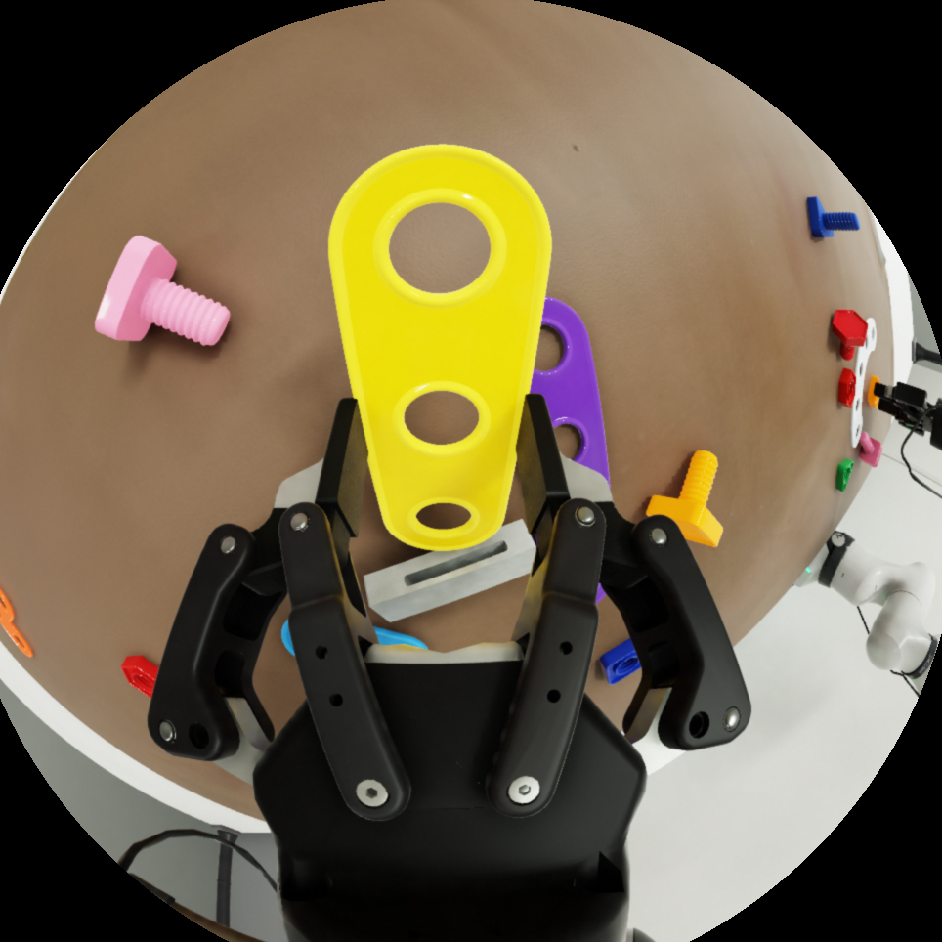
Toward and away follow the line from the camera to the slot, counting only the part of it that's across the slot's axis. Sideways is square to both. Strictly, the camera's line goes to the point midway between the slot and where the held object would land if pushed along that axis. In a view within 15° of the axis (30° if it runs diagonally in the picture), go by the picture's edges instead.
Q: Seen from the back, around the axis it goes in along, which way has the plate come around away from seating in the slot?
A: Clockwise

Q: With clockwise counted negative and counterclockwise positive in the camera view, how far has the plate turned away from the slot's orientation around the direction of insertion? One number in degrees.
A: -15°

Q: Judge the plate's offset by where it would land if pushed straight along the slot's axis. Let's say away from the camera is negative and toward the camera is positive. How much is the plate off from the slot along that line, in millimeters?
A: -8.7 mm

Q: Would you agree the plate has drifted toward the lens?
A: No

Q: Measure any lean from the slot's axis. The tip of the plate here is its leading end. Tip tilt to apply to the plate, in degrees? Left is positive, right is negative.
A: -11°

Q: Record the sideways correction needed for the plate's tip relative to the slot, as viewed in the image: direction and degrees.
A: Right, 11°

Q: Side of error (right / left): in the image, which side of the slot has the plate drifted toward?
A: Left

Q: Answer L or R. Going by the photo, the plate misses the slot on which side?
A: L
